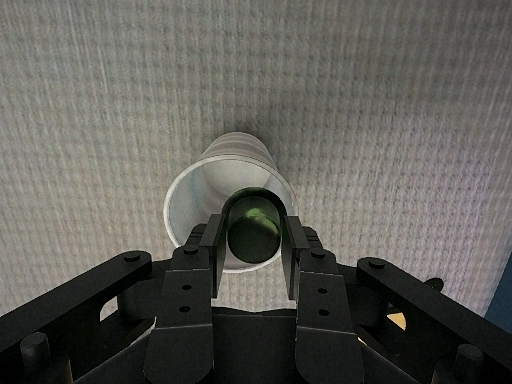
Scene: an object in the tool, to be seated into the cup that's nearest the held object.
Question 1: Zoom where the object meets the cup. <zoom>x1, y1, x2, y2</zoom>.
<zoom>110, 40, 390, 320</zoom>
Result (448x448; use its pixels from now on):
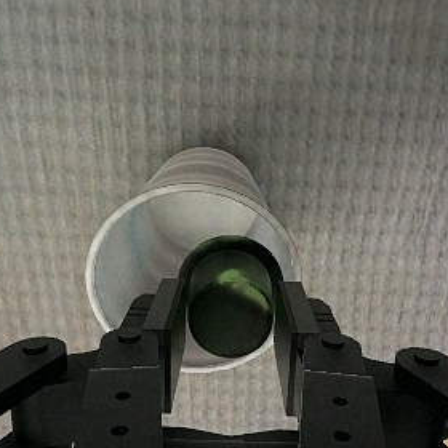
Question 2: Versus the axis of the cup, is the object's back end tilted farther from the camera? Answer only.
No
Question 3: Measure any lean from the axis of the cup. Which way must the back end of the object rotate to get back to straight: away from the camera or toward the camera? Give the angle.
Away from the camera, 10°
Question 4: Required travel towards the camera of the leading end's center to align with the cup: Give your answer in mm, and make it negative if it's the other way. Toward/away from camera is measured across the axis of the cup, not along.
-5.8
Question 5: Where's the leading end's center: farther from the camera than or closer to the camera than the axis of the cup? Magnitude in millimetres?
Closer, 5.8 mm
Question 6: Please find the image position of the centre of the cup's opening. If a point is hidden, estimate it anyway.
[193, 287]
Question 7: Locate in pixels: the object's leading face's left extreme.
[177, 283]
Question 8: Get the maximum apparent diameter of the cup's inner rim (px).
201 px
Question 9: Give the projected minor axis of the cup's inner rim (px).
175 px
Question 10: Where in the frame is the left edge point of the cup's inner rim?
[92, 282]
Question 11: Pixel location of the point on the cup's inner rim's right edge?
[293, 291]
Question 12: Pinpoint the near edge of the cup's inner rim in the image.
[196, 191]
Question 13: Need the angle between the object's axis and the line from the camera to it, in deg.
20°
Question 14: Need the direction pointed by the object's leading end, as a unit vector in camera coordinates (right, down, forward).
[-0.01, -0.26, 0.96]
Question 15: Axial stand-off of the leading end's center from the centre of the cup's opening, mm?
8.4 mm
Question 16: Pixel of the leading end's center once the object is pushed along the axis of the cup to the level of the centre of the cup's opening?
[230, 273]
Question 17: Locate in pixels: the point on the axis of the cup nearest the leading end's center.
[192, 299]
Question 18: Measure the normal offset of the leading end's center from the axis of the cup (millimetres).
13.5 mm
